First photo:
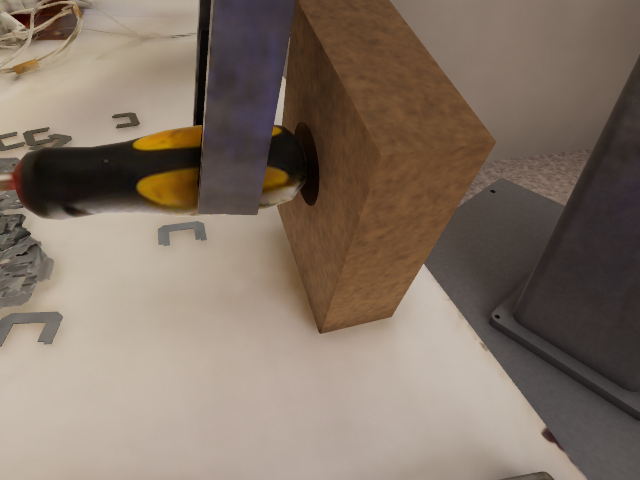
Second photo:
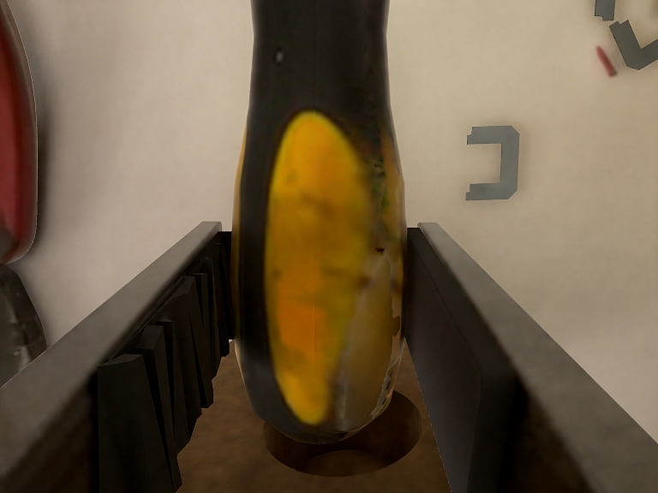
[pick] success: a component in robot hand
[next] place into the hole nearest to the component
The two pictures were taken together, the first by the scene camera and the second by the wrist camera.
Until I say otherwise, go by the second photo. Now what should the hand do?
Tilt the component's back end 4.9 deg left, pivoting on its leading end. Move the component 4.8 mm right and 3.7 mm away from the camera. Then push it straight in.
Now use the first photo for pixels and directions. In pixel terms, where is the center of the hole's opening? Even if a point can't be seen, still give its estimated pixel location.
(305, 164)
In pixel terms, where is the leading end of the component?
(303, 162)
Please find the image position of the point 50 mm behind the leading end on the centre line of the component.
(170, 174)
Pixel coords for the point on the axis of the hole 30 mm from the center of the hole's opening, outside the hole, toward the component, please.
(231, 173)
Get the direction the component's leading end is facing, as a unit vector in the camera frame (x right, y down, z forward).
[0.97, -0.13, 0.22]
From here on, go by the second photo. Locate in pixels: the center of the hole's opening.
(342, 420)
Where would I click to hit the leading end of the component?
(319, 422)
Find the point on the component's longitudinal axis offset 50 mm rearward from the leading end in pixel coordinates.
(322, 179)
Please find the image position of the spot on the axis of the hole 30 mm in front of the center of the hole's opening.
(332, 288)
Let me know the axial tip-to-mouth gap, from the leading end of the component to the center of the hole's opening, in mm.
2.4 mm
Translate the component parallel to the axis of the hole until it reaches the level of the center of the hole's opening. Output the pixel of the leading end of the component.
(320, 432)
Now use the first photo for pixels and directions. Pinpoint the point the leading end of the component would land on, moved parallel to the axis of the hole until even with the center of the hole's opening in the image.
(309, 161)
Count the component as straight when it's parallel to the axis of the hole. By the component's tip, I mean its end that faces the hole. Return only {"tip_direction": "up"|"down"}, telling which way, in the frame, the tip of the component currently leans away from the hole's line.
{"tip_direction": "down"}
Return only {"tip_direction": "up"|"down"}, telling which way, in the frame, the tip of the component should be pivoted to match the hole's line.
{"tip_direction": "up"}
